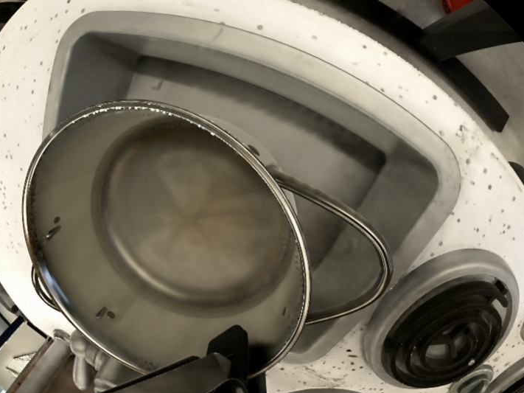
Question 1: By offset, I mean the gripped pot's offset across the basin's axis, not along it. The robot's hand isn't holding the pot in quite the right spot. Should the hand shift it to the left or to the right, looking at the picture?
It should shift it to the right.

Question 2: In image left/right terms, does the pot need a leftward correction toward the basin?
No

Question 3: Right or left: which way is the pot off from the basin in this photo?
It's off to the left.

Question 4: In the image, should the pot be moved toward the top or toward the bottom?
Top

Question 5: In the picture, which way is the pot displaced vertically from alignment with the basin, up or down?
Down
